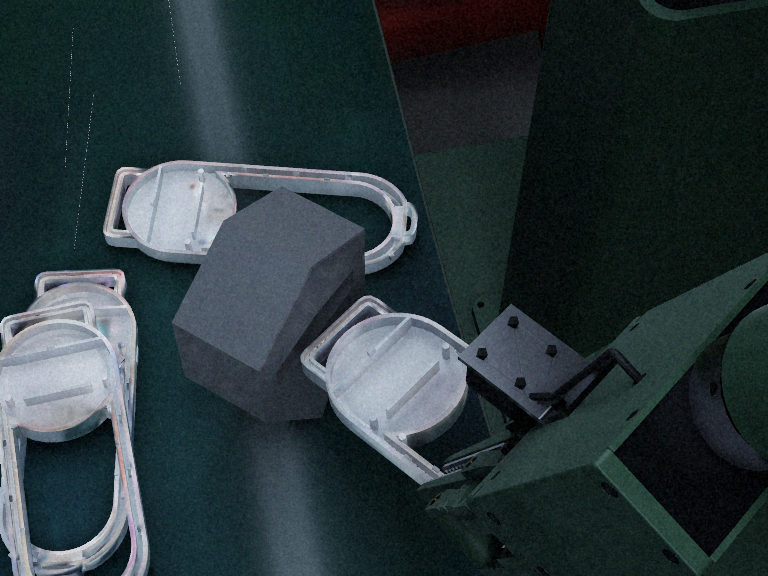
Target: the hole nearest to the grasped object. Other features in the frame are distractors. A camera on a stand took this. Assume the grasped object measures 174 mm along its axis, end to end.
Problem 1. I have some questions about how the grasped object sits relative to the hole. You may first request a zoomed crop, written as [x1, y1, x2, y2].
[230, 130, 610, 510]
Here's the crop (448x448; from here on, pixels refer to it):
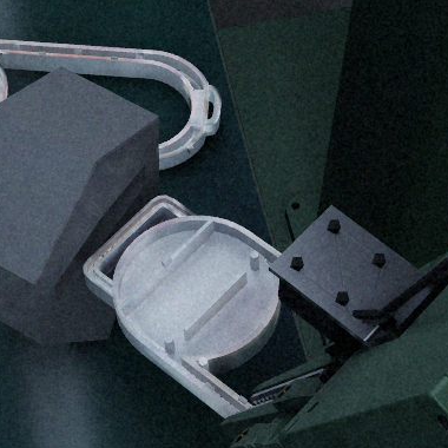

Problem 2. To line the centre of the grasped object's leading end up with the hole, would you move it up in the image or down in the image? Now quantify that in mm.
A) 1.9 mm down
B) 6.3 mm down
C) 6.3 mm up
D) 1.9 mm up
A

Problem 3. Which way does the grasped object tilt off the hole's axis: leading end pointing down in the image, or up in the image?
Up

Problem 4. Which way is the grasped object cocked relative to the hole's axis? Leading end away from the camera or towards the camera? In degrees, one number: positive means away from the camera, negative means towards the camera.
10

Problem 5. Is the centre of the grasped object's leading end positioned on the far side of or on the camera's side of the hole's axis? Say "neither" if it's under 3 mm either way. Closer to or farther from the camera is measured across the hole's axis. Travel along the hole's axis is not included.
Far side

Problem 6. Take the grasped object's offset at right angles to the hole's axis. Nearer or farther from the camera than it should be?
farther

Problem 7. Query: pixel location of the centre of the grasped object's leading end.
[121, 236]

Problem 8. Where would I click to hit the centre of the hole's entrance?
[101, 231]

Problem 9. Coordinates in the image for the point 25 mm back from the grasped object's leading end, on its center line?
[167, 271]

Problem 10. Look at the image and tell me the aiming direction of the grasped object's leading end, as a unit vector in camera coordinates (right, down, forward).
[-0.74, -0.52, 0.43]

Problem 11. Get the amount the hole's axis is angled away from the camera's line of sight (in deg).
73

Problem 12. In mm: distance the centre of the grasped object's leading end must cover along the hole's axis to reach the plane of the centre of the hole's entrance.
6.4 mm

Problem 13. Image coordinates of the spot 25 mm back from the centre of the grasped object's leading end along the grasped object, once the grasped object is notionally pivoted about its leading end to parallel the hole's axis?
[175, 265]

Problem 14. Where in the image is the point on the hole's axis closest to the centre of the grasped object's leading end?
[115, 238]

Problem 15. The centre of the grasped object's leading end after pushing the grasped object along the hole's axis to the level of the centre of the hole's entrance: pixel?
[107, 229]
